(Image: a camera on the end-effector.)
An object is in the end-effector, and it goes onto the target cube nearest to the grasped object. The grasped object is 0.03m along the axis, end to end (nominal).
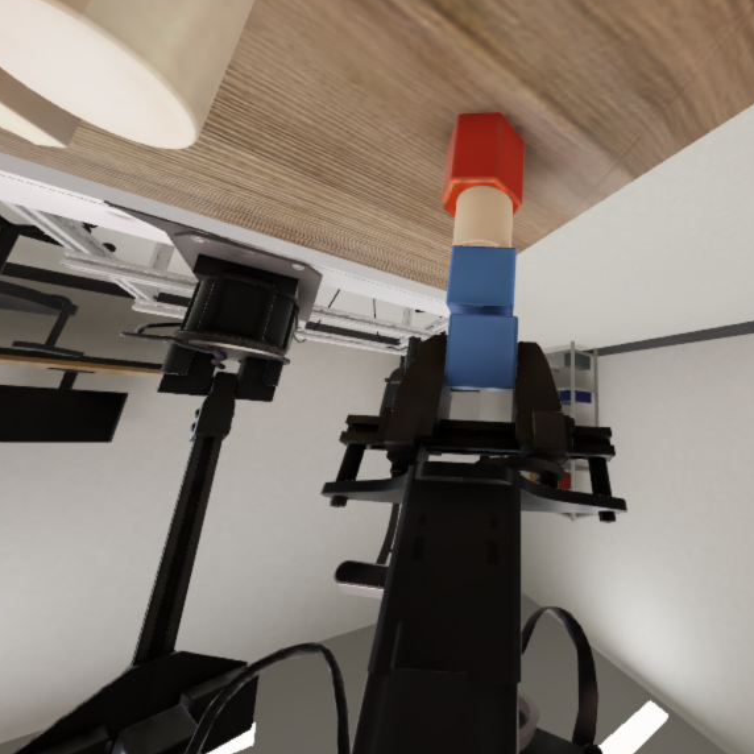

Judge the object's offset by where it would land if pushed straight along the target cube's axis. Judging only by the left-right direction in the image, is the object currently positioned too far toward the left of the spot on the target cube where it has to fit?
No
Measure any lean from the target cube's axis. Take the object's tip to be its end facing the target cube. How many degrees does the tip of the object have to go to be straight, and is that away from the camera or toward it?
2°, away from the camera
